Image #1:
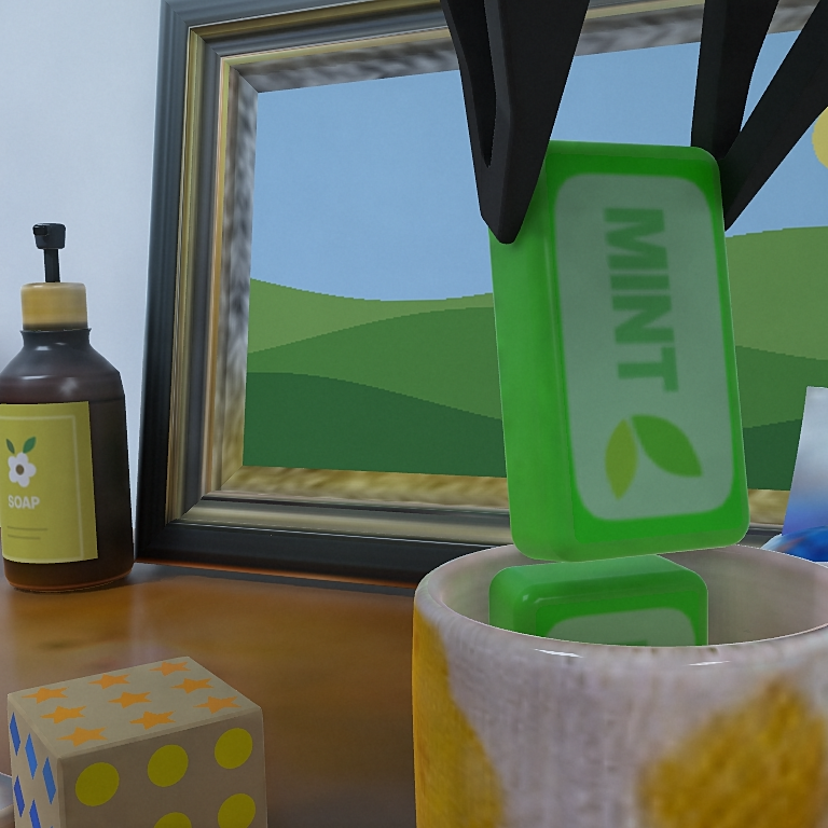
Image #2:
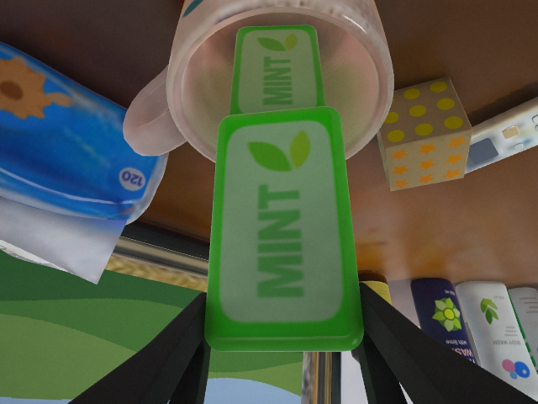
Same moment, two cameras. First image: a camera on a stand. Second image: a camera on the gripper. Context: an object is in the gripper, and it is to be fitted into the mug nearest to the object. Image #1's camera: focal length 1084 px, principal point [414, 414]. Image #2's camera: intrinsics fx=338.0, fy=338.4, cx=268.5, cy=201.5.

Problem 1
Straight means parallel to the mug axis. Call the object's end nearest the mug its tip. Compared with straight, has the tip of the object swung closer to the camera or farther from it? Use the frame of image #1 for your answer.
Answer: closer
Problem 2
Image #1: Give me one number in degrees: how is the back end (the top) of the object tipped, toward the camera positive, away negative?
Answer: -9°
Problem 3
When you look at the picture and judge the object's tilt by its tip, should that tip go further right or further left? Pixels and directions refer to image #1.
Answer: The tip should go further left.
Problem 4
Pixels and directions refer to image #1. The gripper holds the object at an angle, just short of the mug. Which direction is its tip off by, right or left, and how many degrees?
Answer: Right, 4 degrees
